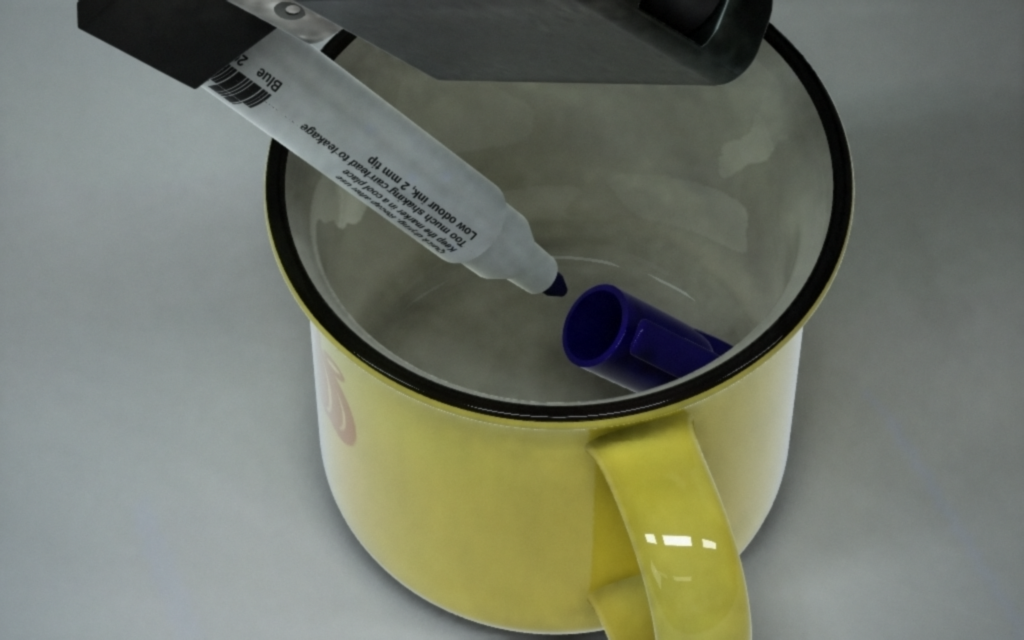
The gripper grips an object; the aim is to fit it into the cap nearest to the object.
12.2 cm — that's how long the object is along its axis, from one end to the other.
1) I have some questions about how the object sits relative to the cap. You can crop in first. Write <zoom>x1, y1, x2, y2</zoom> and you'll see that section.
<zoom>440, 150, 760, 470</zoom>
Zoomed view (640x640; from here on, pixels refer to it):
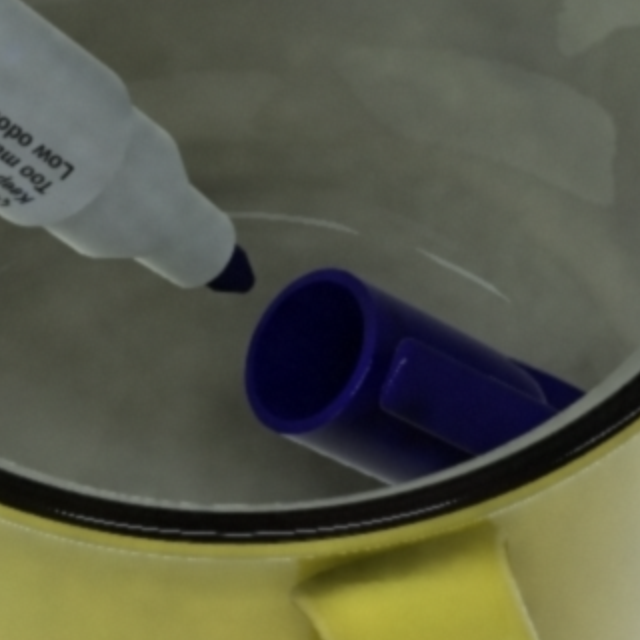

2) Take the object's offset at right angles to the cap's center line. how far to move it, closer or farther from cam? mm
farther, 6 mm

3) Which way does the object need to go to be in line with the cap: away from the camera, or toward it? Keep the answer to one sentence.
It needs to go away from the camera.

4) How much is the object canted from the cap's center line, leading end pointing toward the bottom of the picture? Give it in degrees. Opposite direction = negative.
7

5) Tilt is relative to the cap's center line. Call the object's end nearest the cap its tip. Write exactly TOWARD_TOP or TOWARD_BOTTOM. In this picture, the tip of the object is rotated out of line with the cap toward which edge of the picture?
TOWARD_BOTTOM

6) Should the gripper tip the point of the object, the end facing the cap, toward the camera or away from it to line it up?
Toward the camera

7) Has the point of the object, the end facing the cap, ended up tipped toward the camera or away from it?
Away from it

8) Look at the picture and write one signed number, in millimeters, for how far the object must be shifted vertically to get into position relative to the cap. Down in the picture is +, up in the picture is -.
+3 mm

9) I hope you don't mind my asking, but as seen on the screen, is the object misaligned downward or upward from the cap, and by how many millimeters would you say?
Upward, 3 mm
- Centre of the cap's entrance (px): [308, 350]
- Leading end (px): [248, 285]
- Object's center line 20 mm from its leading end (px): [116, 187]
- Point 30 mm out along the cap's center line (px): [75, 237]
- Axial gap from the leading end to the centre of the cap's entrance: 1.6 cm
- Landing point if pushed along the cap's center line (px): [366, 343]
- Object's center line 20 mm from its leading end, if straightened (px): [88, 205]
